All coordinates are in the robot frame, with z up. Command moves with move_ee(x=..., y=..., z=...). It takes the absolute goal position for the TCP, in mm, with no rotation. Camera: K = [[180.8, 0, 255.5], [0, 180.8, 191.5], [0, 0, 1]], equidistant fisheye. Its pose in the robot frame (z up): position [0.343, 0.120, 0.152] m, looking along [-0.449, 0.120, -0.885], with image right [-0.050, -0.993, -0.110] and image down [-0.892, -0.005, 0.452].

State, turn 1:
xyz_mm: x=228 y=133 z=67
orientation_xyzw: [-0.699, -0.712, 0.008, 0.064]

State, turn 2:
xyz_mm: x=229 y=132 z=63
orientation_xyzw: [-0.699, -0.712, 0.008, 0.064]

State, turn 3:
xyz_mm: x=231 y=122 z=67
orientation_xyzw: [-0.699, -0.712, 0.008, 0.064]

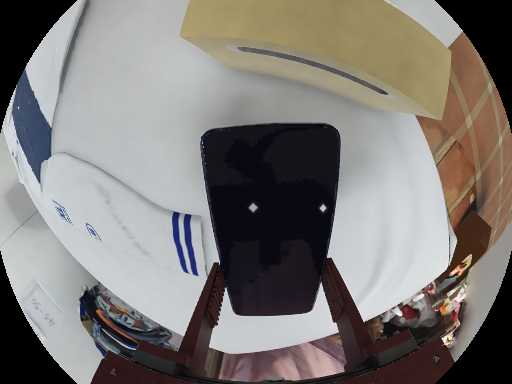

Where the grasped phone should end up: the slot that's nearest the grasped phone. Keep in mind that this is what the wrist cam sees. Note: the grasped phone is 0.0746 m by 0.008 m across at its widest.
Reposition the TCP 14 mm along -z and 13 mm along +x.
move_ee(x=244, y=122, z=53)
